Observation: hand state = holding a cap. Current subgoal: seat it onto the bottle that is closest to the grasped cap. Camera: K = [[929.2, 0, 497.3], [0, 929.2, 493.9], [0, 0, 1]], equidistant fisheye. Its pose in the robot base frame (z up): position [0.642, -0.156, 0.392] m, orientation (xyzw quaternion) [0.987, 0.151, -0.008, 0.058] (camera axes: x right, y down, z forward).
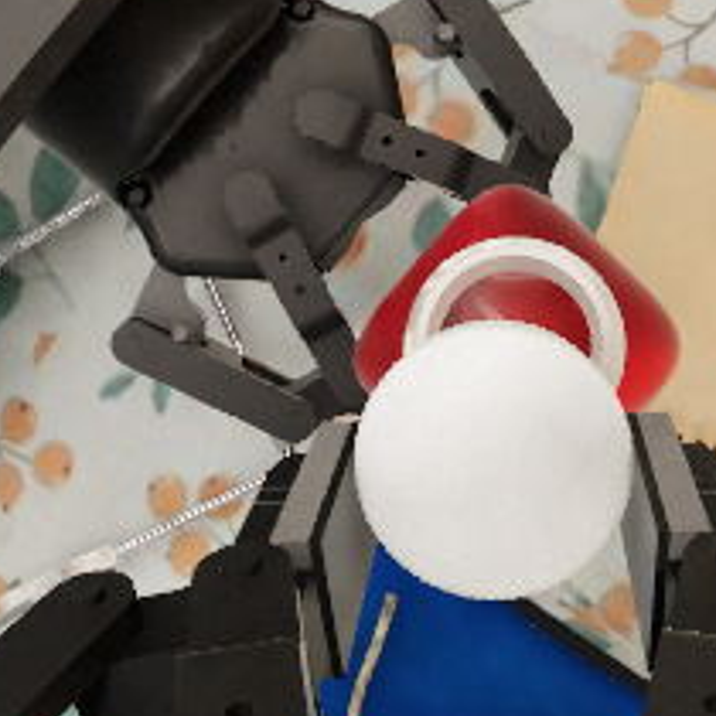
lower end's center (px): [496, 447]
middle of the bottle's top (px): [514, 342]
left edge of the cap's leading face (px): [368, 448]
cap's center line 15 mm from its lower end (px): [493, 465]
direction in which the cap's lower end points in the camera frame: [0.02, -0.22, 0.98]
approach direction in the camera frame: [0.03, -0.11, 0.99]
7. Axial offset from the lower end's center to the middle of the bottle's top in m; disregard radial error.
Can't tell exactly from nearly end-on: probably 0.0000 to 0.0110 m. A look from the side would settle it.
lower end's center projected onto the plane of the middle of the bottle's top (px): [497, 445]
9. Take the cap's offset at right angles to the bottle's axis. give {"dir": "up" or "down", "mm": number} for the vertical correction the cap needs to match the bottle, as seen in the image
{"dir": "up", "mm": 17.1}
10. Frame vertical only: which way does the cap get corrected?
Toward the top
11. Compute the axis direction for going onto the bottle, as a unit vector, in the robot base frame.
[0.00, 0.00, -1.00]
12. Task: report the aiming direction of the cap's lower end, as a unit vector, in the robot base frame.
[-0.04, 0.10, -0.99]
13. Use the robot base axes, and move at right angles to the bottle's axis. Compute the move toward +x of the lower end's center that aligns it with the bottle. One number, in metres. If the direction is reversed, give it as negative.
-0.0025
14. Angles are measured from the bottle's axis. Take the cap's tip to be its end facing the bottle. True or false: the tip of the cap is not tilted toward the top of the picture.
False
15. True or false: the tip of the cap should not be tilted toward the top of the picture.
True
